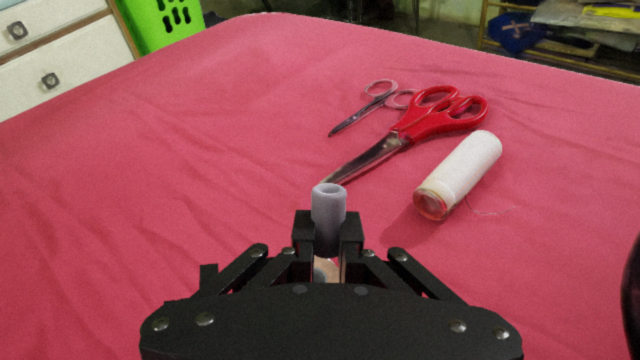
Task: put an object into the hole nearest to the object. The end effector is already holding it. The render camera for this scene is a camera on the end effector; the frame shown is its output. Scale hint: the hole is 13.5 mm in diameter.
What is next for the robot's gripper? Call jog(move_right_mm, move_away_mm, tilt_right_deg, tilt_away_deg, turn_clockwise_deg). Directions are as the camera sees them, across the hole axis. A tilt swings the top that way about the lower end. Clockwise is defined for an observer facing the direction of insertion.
jog(-9.3, 2.1, -12, -16, 0)
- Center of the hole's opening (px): [308, 281]
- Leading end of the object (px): [326, 250]
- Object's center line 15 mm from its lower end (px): [328, 214]
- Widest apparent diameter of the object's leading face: 33 px
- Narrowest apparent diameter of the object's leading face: 17 px
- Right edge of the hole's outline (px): [325, 277]
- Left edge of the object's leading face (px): [310, 251]
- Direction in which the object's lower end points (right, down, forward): [-0.03, 0.92, 0.38]
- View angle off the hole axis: 39°
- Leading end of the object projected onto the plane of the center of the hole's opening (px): [332, 280]
